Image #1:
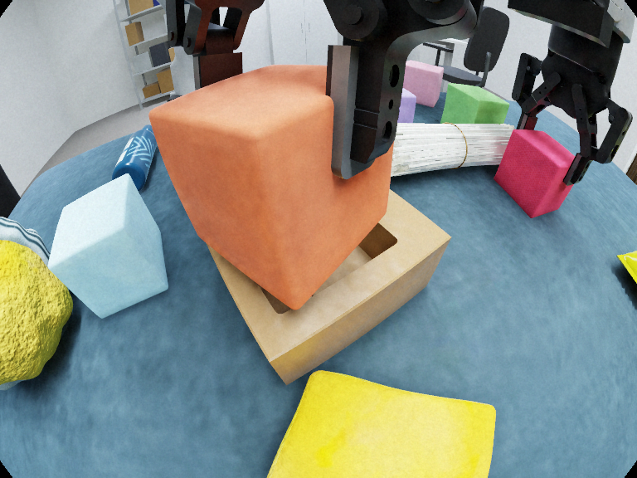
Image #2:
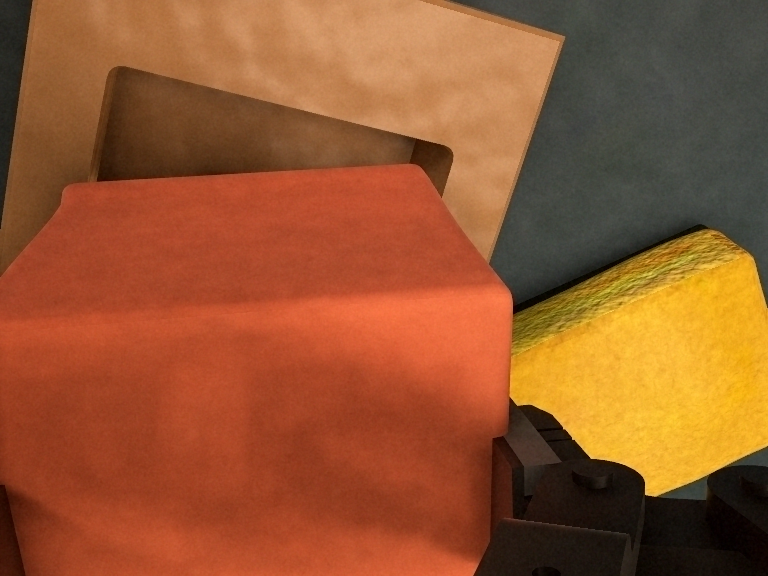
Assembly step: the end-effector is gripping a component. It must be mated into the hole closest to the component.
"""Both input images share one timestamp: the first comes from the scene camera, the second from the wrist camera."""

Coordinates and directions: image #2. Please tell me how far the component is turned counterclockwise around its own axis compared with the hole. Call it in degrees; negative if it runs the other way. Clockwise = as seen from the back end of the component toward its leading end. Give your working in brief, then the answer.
Across its leading end, its midline runs from (91, 344) to (422, 318)
Matched to the hole, that would run from (92, 298) to (415, 362)
So it's rolled about 17° counterclockwise
Final answer: 17
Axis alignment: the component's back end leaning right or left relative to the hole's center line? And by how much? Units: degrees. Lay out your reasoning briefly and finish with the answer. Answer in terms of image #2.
Leading end at (260, 331)
50 mm back along its center line: (262, 461)
If it were straight, that would be at (279, 463)
The difference has a component of 17.2 px left
At about 6.32 px/mm, that's 17.2 / 6.32 = 2.7 mm
Its back end leans asin(2.7 / 50) = 3° that way, so its leading end points right
Final answer: left, 3 degrees
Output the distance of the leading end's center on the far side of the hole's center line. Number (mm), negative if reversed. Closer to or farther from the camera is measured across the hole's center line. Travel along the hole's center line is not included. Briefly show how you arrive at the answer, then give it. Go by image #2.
Image #2: leading end at (260, 331), hole at (252, 271)
Image #1: leading end at (290, 225), hole at (304, 229)
Let g be the gap along the axis, d the offset away from image #2's camera, and s the offset to the right in image #2
s ≈ -0.1 mm
In image #2 it looks 12.9 mm out along the axis: 0.37 g + 0.93 d = 12.9
In image #1 it looks 2.6 mm out along the axis: 0.69 g - 0.54 d - 0.48 s = 2.6
Solving: g = 11.1 mm, d = 9.5 mm
Final answer: 9.5
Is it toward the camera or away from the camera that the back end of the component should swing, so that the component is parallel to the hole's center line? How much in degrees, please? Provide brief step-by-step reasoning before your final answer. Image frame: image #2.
If it were straight, the component would be seen about 25° from end-on
It's seen about 25° from end-on
Its back end leans 25 - 25 = 0°
Final answer: 0 degrees
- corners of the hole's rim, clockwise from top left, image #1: (219, 219), (321, 174), (400, 241), (278, 316)
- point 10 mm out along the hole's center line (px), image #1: (302, 216)
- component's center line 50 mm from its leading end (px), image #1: (275, 130)
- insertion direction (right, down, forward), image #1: [0.03, 0.66, 0.75]
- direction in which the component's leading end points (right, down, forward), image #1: [0.06, 0.70, 0.72]
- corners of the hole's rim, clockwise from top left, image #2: (106, 61), (458, 148), (368, 437), (50, 391)
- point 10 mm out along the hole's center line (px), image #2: (254, 288)
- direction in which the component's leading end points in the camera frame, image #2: [-0.13, -0.37, 0.92]
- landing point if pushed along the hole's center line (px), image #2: (257, 310)
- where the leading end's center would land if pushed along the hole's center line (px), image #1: (292, 240)
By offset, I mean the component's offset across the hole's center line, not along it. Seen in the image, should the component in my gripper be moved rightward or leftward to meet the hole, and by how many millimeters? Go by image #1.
Rightward, 6.6 mm
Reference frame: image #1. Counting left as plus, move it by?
-6.6 mm
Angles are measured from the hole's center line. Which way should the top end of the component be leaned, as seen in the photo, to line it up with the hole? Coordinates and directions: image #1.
Right
